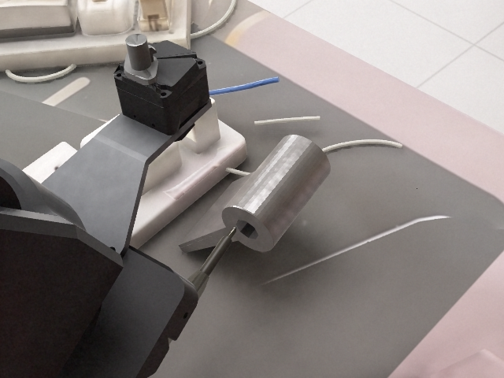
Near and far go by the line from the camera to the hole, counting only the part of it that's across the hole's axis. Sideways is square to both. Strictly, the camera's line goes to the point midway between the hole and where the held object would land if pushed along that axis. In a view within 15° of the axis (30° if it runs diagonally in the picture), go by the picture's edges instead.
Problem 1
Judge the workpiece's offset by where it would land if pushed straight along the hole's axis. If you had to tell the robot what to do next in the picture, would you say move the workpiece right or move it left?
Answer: I'd say move it right.
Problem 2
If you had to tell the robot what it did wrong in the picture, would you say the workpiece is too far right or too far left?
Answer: I'd say it's too far left.
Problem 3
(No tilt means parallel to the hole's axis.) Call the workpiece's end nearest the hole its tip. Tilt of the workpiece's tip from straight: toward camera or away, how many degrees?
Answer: Toward, 10°
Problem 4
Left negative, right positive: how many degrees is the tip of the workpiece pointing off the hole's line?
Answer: -4°
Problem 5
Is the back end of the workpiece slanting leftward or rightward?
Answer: It slants rightward.
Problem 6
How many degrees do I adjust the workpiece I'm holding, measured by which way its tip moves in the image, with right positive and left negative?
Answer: 4°
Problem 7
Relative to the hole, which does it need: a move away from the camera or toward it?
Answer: away
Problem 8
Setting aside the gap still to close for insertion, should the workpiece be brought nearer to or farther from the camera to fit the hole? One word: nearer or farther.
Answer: farther
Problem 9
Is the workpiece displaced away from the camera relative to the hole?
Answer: No
